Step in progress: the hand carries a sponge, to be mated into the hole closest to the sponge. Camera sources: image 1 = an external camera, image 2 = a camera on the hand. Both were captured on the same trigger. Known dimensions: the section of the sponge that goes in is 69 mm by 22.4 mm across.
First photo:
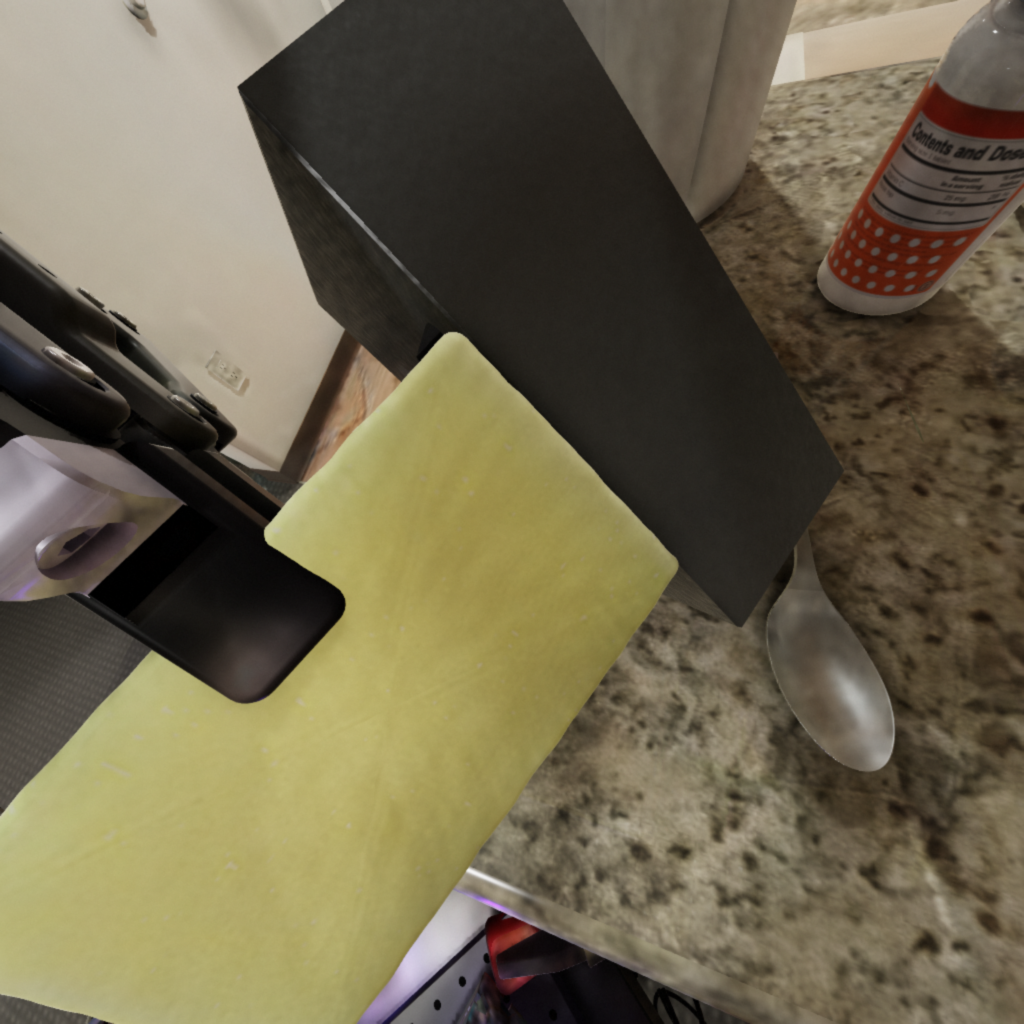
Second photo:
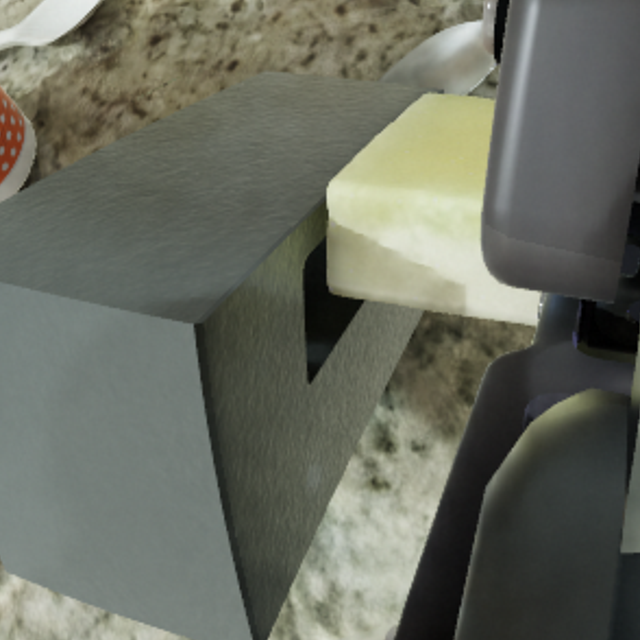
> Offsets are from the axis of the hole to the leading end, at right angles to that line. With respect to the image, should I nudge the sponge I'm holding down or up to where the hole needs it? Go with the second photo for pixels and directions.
down
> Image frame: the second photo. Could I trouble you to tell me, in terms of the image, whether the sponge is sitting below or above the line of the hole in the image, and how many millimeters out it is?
Above, 15.6 mm
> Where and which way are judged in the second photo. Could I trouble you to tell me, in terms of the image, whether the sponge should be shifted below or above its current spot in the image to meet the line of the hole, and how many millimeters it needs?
Below, 15.6 mm
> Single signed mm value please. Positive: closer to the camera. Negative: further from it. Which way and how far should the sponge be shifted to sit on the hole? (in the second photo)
-2.3
